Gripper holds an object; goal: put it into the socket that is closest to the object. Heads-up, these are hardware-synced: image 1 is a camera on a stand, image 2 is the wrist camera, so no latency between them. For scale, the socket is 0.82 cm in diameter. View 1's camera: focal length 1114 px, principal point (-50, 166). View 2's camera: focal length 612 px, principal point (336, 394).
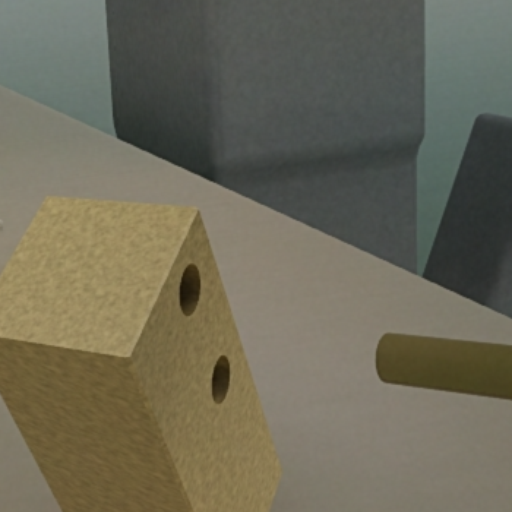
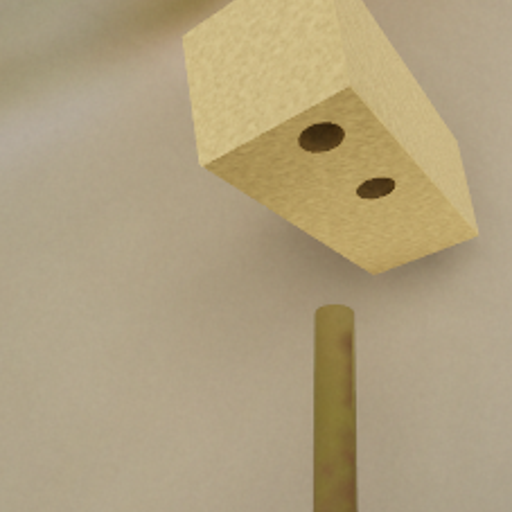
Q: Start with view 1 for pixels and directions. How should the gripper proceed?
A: Tilt the object's back end 11° farther from the camera, pivoting on its leading end. Shift the object 6.1 mm up in the image and 0.5 mm farther from the camera. Then guide it straight in.
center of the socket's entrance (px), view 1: (190, 289)
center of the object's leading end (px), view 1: (385, 357)
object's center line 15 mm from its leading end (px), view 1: (499, 371)
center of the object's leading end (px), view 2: (334, 312)
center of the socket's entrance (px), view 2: (321, 138)
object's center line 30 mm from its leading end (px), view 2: (335, 487)
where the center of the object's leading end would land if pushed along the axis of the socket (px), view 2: (307, 159)
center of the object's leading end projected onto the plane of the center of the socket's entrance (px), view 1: (184, 329)
